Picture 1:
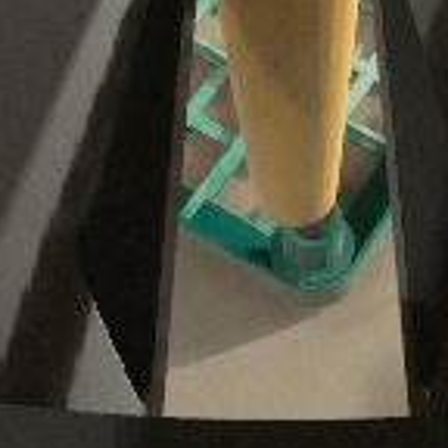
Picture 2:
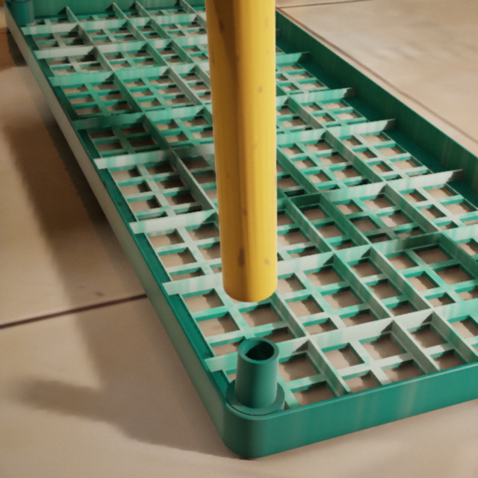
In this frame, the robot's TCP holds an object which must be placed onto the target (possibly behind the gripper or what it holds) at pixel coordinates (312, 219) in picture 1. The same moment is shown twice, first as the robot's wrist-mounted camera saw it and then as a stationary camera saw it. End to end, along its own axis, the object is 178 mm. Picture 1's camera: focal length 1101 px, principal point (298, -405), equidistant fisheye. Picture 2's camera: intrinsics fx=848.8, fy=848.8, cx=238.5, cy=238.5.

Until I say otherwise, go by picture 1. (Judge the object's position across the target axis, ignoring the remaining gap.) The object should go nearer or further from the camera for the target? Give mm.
Further, 2 mm.

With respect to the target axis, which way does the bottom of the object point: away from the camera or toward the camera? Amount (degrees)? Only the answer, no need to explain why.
away, 8 deg

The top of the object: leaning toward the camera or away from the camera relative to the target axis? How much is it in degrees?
toward, 8 deg

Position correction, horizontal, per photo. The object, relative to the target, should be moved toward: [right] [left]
Right

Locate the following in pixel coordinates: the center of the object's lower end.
(294, 187)

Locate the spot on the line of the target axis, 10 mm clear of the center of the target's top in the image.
(312, 206)

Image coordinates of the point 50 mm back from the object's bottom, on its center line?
(292, 131)

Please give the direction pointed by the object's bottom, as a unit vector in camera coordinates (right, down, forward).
[0.01, 0.69, 0.72]

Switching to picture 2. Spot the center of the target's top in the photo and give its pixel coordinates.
(258, 350)

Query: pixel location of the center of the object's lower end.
(250, 283)

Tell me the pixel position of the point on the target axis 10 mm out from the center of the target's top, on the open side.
(260, 329)

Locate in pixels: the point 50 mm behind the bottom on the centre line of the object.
(245, 167)

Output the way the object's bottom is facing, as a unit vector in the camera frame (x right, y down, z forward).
[0.03, 0.78, 0.63]

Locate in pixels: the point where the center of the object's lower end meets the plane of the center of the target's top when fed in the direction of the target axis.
(245, 349)

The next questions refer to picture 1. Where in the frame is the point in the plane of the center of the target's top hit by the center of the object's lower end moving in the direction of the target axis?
(296, 228)
